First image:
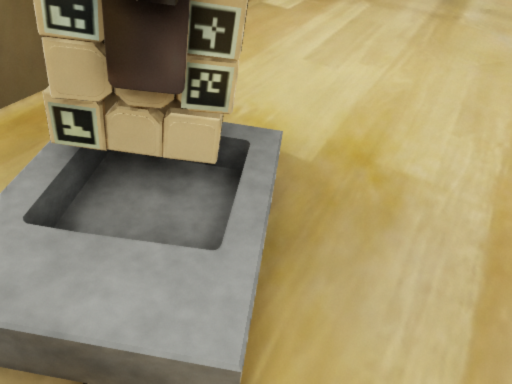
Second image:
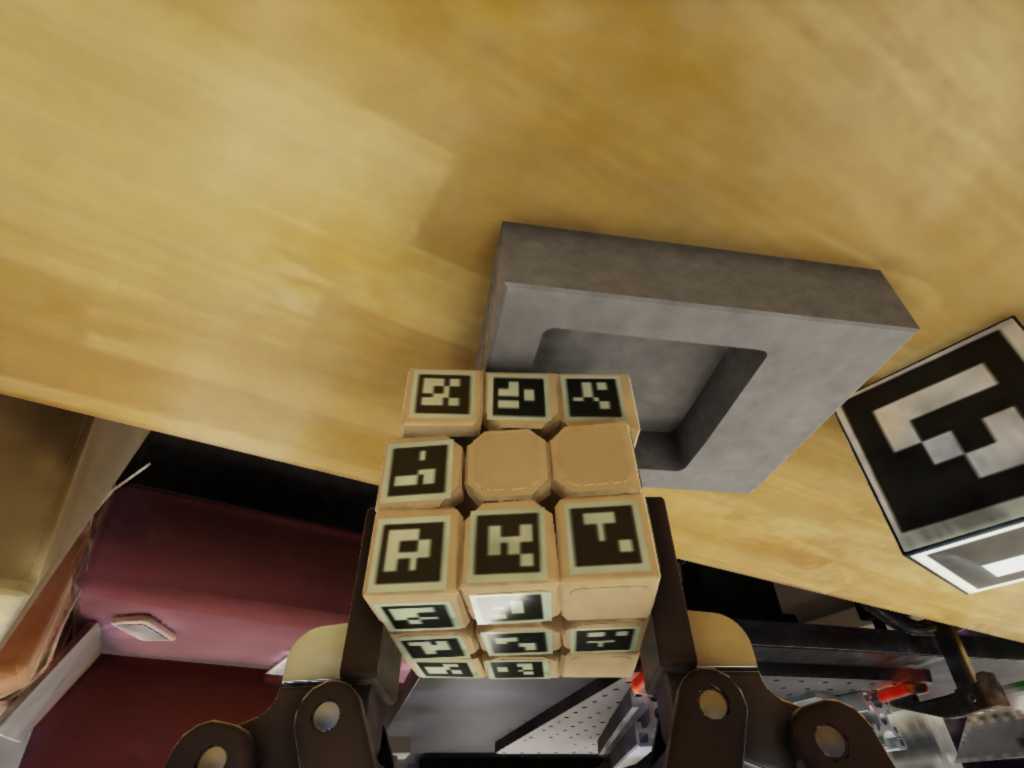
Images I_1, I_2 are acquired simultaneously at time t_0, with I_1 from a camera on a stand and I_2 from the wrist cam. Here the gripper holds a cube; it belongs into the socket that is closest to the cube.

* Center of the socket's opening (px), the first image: (152, 175)
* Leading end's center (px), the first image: (151, 115)
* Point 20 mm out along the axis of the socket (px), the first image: (147, 125)
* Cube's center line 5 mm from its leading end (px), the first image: (151, 104)
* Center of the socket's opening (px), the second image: (625, 411)
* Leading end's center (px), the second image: (516, 437)
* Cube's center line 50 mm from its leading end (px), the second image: (522, 613)
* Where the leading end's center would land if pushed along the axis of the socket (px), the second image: (516, 423)
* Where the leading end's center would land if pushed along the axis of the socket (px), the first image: (152, 125)

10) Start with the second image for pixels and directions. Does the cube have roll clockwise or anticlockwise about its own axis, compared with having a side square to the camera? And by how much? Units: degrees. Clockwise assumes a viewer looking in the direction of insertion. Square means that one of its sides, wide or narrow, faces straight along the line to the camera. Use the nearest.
Clockwise, 4.5°

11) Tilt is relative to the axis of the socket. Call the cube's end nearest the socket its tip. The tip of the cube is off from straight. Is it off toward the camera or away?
away

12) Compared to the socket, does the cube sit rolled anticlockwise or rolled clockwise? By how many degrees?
Anticlockwise, 6.6°

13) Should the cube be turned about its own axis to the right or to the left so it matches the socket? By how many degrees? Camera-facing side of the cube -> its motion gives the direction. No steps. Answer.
Right, 6.6°

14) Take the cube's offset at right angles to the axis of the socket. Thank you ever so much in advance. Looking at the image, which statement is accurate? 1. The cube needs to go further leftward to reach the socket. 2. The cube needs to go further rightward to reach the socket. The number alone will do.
2

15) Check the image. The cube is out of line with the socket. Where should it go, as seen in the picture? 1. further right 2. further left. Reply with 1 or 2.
1

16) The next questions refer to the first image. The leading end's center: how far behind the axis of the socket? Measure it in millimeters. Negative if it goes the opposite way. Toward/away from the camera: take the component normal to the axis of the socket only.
31.4

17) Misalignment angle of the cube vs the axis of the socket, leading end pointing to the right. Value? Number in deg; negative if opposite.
-4.1

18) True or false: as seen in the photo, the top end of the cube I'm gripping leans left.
False
